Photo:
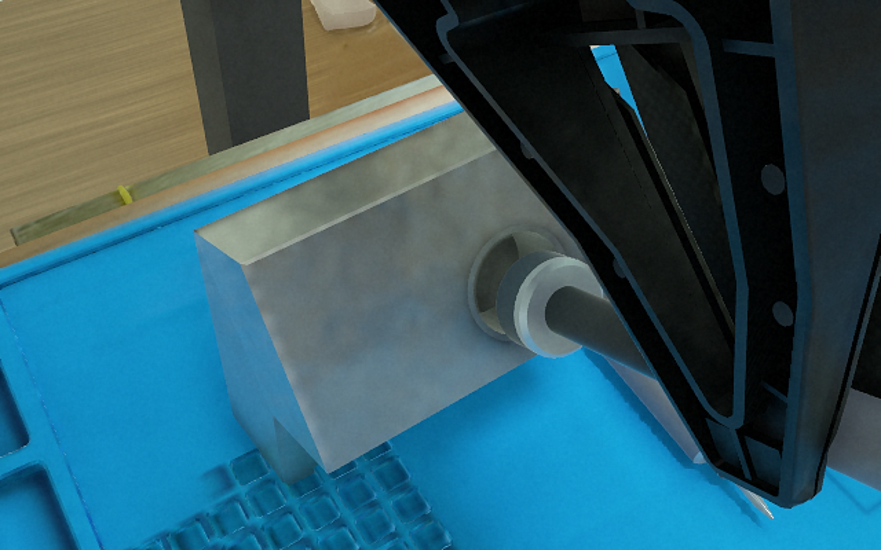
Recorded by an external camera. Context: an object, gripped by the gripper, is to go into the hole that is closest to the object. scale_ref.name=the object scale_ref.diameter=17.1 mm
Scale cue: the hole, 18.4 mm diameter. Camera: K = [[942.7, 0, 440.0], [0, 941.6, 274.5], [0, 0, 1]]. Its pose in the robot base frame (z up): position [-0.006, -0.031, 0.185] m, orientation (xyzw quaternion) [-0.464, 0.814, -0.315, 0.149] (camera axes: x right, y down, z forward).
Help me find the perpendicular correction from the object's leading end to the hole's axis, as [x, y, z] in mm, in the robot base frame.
[1.6, 1.6, 2.5]
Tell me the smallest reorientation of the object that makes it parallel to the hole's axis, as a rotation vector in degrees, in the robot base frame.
[0, 1, 0]
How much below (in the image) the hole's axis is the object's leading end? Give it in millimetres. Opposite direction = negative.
1.2
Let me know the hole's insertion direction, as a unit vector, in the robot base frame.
[0.85, 0.00, -0.53]
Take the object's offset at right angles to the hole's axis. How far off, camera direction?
3.2 mm too far from the camera.
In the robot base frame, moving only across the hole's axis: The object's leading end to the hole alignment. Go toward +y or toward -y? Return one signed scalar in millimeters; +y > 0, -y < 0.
1.6
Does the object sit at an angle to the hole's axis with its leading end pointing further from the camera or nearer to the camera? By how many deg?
0.5° nearer
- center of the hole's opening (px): [519, 283]
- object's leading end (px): [535, 297]
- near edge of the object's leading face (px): [497, 282]
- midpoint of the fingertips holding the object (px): [803, 447]
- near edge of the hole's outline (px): [478, 266]
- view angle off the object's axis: 37.4°
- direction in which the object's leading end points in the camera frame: [-0.48, -0.22, 0.85]
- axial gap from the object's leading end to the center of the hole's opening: 1.4 mm
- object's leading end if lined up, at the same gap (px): [524, 285]
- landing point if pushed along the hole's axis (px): [530, 295]
